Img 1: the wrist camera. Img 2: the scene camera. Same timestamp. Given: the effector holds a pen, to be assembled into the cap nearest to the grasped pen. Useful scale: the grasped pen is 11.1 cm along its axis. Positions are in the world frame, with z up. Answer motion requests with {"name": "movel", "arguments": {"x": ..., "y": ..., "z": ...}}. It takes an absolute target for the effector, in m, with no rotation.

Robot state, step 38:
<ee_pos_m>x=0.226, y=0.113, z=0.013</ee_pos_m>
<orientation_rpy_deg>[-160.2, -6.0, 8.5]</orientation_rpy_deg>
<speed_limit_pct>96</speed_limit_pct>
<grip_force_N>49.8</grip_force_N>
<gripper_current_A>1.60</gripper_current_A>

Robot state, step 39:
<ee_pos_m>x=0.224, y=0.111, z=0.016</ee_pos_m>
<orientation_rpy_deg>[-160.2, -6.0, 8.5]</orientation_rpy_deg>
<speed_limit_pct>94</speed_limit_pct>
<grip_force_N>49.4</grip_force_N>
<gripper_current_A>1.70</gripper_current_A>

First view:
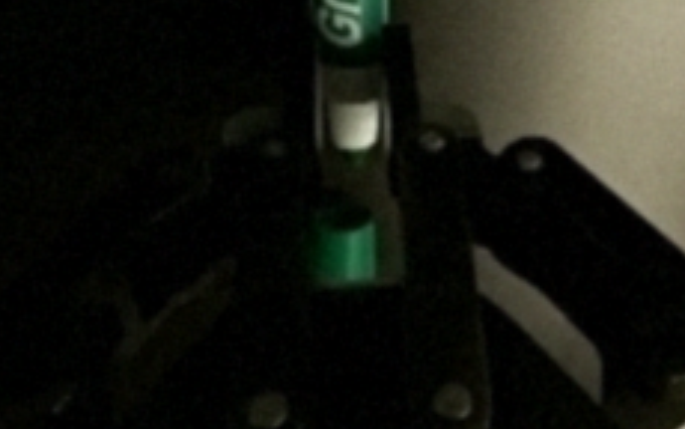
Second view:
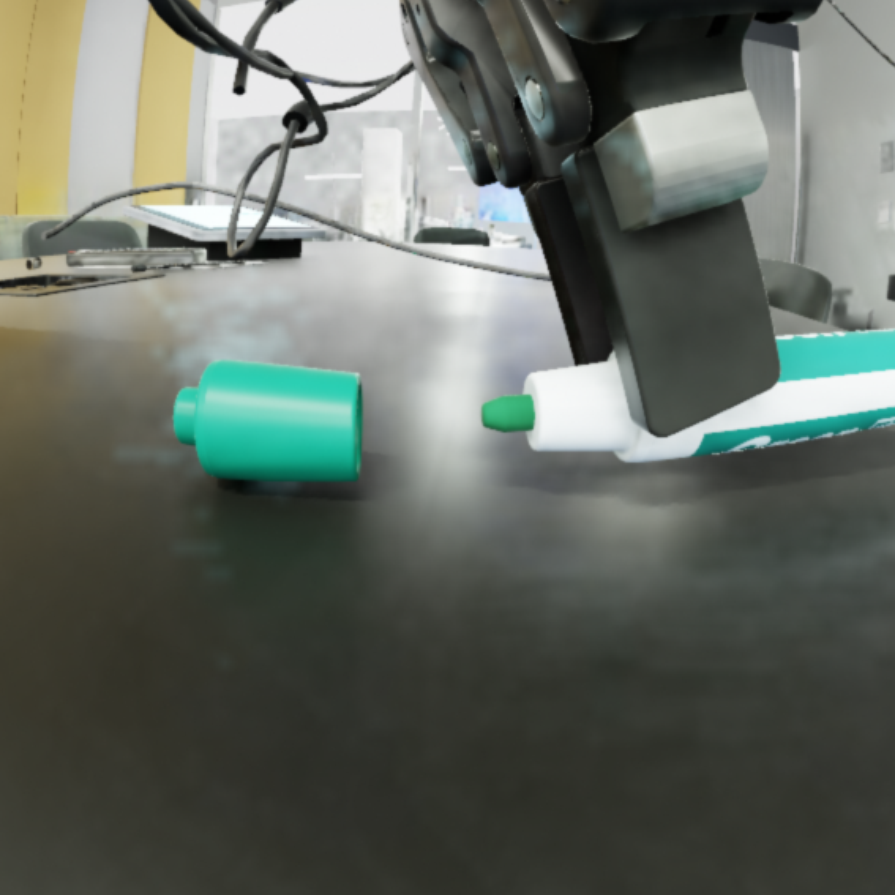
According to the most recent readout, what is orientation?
[-160.2, -6.0, 8.5]
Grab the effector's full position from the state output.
x=0.224, y=0.111, z=0.016
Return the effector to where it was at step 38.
{"name": "movel", "arguments": {"x": 0.226, "y": 0.113, "z": 0.013}}
